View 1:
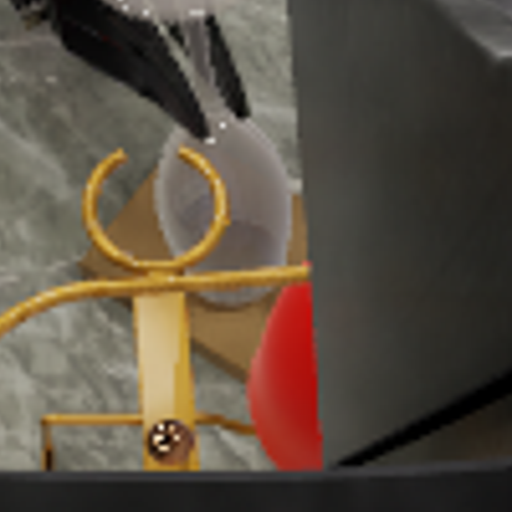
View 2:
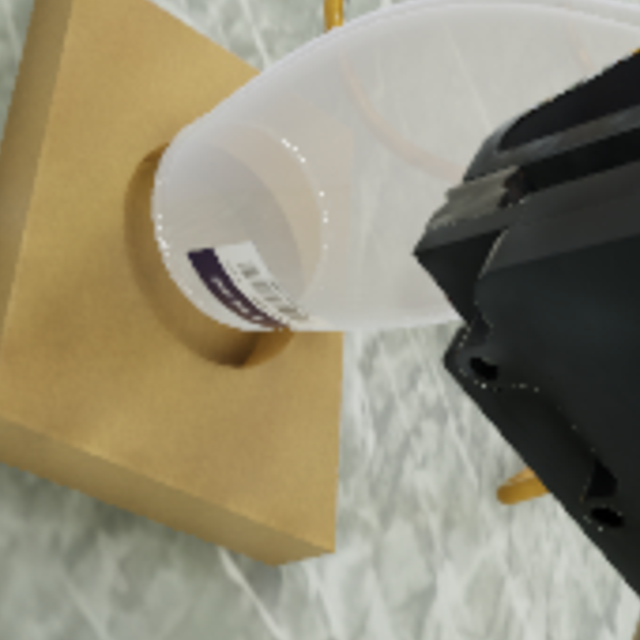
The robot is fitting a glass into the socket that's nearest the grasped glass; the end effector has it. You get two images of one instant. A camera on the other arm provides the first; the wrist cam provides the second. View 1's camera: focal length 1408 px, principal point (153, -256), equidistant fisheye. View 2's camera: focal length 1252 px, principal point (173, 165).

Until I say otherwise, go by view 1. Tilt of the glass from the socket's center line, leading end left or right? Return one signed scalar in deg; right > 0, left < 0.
8
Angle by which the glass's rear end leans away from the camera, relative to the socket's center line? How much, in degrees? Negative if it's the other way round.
8
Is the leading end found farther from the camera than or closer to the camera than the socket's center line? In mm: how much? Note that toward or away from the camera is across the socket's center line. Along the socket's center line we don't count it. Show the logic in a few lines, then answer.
View 1: leading end at (234, 260), socket at (225, 260)
View 2: leading end at (242, 220), socket at (218, 250)
Let g be the gap along the axis, d the offset away from view 1's camera, and s the offset to the right in view 1
s ≈ 4.3 mm
In view 1 it looks 0.3 mm out along the axis: 0.37 g + 0.93 d - 0.01 s = 0.3
In view 2 it looks 7.8 mm out along the axis: 0.74 g - 0.65 d + 0.18 s = 7.8
Solving: g = 7.3 mm, d = -2.5 mm
So: 2.5 mm closer
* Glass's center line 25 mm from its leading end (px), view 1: (230, 233)
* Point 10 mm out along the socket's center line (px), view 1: (225, 252)
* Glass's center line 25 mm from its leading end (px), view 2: (316, 195)
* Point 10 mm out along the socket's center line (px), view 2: (248, 235)
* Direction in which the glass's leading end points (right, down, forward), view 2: [-0.56, 0.24, 0.80]
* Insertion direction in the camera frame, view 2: [-0.64, 0.37, 0.68]
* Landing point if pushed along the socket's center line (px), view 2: (220, 231)
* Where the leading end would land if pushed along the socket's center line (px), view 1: (233, 266)
